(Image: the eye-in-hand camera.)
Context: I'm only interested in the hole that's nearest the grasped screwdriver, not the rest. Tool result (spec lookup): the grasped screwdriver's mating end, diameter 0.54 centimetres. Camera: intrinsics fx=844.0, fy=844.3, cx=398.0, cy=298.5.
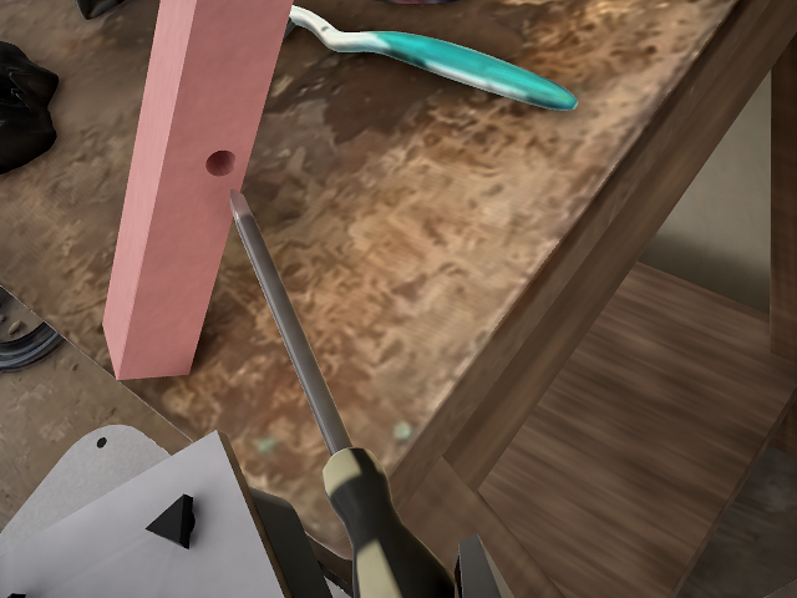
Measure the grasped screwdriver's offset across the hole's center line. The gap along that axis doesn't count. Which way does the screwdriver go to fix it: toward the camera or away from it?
Toward the camera, 3 mm.
